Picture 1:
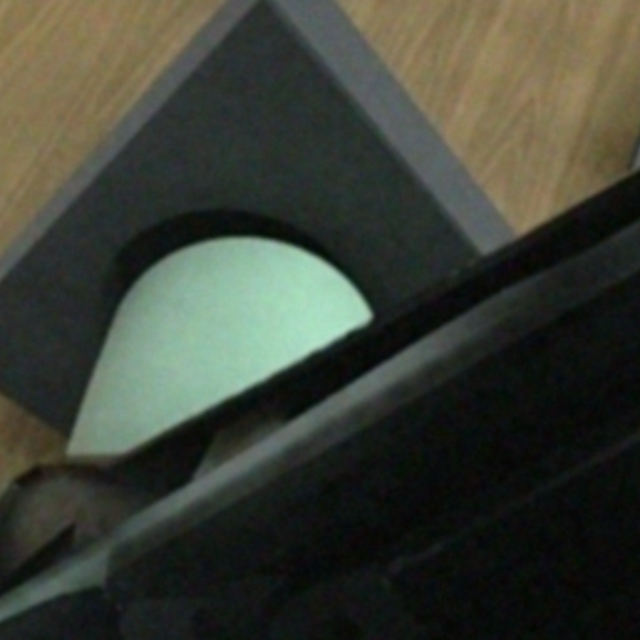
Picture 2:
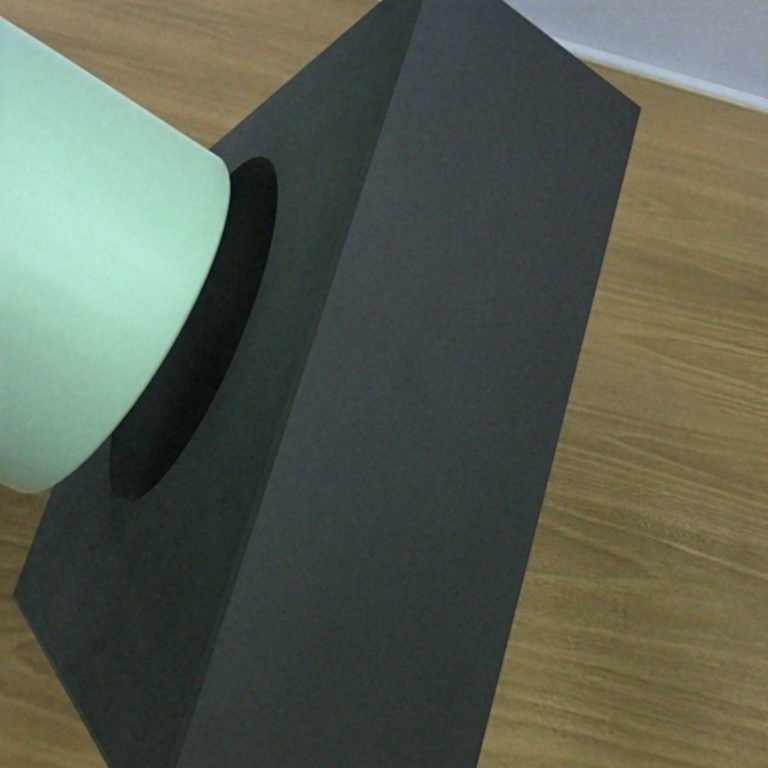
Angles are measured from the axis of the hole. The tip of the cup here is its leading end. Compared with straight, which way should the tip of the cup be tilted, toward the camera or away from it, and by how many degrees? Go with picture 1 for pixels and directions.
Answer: Toward the camera, 9°
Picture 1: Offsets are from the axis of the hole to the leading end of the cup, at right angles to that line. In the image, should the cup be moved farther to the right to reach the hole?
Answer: No
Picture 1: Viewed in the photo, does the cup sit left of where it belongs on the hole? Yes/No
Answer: No
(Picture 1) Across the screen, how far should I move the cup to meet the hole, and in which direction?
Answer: 6 mm to the left
